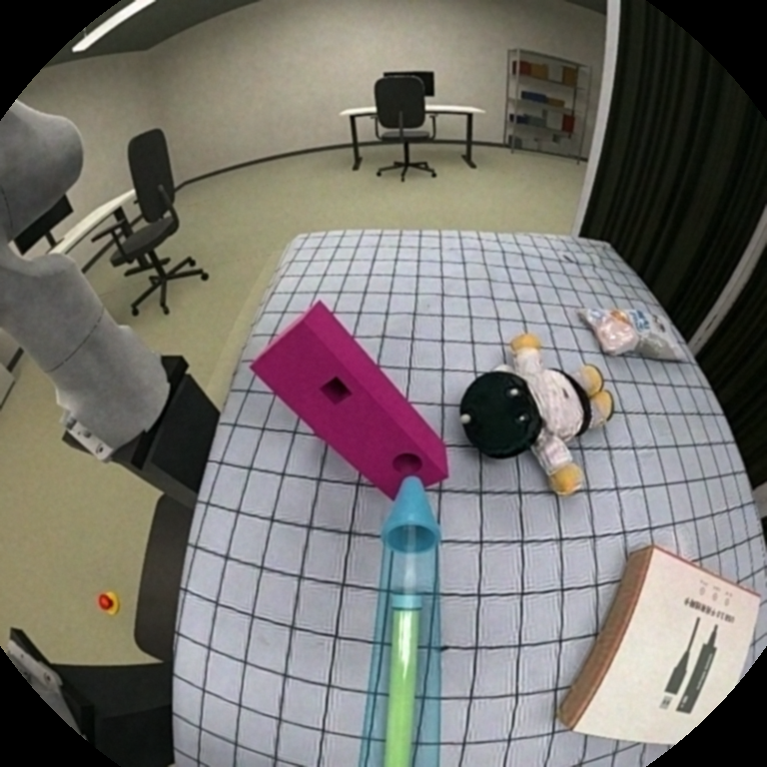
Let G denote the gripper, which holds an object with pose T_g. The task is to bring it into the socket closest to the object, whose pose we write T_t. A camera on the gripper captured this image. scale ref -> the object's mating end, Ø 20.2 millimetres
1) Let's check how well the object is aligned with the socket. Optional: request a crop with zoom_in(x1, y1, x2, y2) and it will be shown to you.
zoom_in(310, 410, 510, 610)
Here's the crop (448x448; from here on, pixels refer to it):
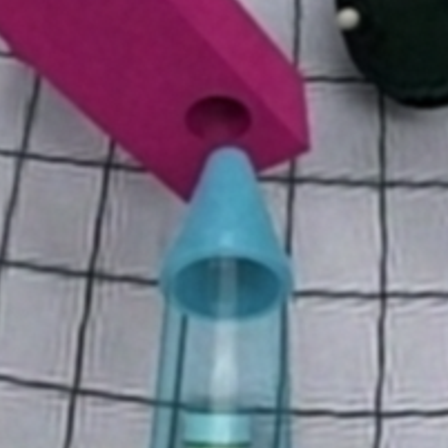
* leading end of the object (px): (228, 159)
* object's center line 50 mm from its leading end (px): (225, 301)
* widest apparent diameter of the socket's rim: 67 px
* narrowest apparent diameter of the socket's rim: 46 px
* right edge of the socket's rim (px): (251, 120)
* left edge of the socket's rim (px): (184, 119)
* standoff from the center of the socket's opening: 19.4 mm
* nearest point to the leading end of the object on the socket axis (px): (216, 167)
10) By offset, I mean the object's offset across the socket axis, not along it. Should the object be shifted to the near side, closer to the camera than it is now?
No
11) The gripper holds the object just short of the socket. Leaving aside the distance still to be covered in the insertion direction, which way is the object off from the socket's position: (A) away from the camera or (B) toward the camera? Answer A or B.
B
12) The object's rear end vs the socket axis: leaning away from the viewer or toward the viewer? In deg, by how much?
toward, 5°
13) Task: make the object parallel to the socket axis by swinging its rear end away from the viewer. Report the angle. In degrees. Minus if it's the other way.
5
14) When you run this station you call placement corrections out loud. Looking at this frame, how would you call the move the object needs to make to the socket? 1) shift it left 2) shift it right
1
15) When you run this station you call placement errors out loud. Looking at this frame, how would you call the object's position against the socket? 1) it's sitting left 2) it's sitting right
2
